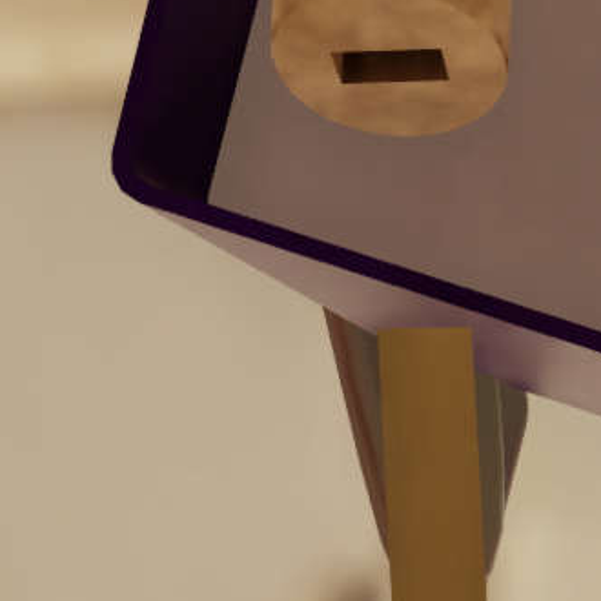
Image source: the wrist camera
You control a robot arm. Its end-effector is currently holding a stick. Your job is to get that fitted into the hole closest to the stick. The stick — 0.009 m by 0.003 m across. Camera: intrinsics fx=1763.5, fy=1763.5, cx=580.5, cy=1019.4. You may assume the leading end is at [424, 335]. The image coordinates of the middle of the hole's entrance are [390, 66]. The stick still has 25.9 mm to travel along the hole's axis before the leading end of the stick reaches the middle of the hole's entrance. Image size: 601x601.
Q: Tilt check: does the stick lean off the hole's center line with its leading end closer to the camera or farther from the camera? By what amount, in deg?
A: Closer, 1°
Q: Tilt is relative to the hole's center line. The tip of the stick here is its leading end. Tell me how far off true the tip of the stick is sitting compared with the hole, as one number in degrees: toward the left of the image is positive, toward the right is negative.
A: 5°
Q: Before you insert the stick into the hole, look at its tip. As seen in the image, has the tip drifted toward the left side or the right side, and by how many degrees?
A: The left side, 5 degrees
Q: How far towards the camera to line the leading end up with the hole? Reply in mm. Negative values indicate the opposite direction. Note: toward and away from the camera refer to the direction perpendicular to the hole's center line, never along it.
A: +1.9
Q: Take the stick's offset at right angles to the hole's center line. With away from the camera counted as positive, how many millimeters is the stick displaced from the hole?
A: 1.9 mm
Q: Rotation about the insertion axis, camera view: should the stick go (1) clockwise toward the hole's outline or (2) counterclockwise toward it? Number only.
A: 2
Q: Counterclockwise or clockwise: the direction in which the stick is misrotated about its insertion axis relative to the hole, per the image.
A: clockwise
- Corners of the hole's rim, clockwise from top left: [329, 52], [440, 48], [449, 80], [341, 83]
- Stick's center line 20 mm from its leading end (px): [435, 535]
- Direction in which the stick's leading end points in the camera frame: [-0.06, -0.99, 0.08]
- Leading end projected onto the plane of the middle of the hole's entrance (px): [435, 83]
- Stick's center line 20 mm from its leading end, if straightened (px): [416, 534]
